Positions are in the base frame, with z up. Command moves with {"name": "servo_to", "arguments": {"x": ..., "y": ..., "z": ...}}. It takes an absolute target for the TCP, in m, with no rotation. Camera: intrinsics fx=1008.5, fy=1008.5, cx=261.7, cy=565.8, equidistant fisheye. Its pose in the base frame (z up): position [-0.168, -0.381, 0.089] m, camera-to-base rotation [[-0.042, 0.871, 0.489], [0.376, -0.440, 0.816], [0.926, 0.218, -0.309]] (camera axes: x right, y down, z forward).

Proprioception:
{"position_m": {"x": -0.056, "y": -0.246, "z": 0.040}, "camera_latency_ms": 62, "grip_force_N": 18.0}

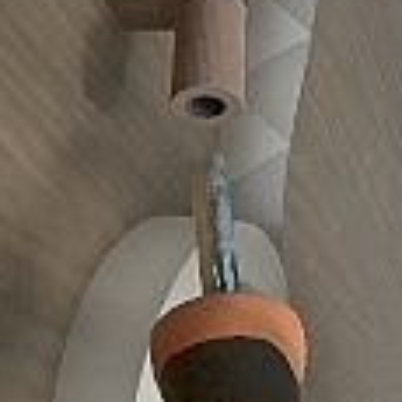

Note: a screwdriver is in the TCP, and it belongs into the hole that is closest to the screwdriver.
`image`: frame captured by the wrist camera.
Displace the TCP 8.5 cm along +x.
{"name": "servo_to", "arguments": {"x": 0.029, "y": -0.246, "z": 0.040}}
